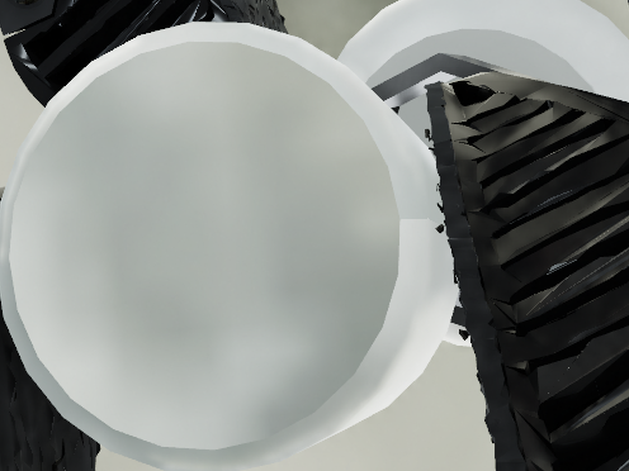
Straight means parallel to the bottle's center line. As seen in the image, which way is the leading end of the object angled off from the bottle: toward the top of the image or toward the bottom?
bottom
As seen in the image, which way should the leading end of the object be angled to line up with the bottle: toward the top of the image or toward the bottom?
top
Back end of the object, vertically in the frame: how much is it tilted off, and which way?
8°, up
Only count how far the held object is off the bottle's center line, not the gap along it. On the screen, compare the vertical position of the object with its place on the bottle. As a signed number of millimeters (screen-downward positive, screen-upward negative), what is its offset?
+4.4 mm
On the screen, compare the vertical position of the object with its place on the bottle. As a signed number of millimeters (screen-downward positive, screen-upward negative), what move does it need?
-4.4 mm
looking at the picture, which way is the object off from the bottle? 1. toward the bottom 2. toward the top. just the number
1
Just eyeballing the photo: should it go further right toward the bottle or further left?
It should go further right.
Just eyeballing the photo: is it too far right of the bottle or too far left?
It's too far left.
